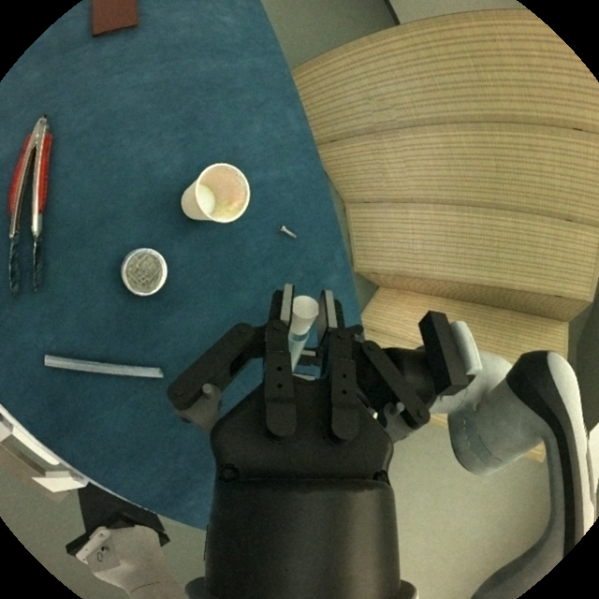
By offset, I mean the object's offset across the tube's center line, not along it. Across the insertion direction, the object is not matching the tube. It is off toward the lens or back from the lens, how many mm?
Toward the lens, 6.5 mm.
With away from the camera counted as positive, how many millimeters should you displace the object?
6.5 mm
